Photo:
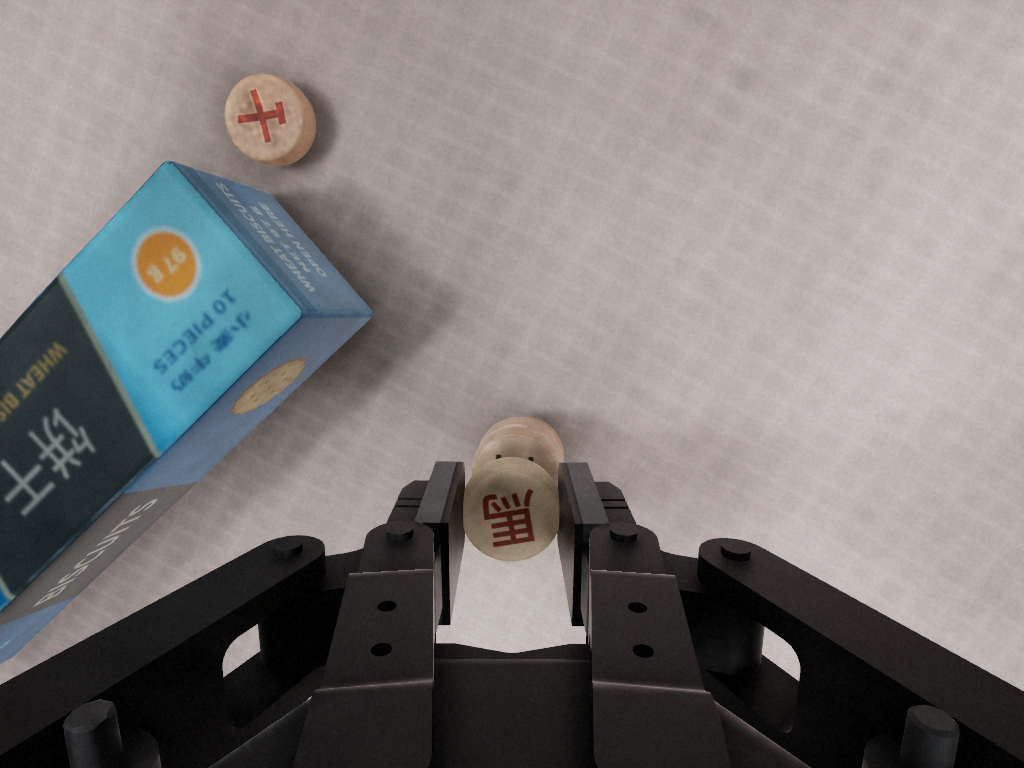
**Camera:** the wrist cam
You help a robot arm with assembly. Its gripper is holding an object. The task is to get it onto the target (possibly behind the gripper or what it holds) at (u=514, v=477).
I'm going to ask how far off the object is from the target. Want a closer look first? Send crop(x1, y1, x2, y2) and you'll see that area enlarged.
crop(390, 410, 590, 610)
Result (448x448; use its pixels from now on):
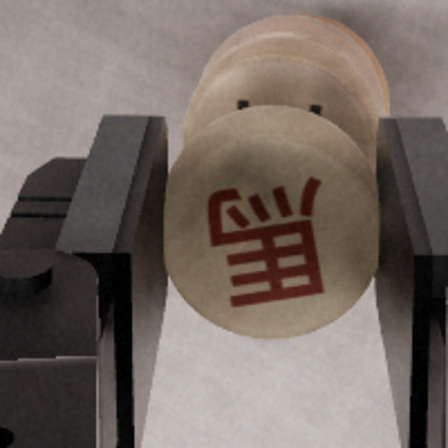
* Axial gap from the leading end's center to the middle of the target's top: 11.0 mm
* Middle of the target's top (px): [278, 151]
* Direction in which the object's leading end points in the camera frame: [0.00, -0.24, 0.97]
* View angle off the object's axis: 24.1 deg
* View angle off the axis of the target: 19.6 deg
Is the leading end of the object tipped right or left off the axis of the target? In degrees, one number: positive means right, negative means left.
-6.6
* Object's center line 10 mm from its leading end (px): [271, 239]
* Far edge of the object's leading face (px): [243, 294]
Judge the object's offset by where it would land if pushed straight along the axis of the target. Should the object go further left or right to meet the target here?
left
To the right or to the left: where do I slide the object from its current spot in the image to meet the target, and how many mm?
To the left, 0.9 mm
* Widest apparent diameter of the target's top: 199 px
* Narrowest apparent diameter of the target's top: 186 px
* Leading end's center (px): [271, 201]
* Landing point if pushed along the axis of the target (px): [281, 169]
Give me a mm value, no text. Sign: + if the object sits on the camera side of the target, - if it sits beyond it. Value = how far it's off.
-2.2
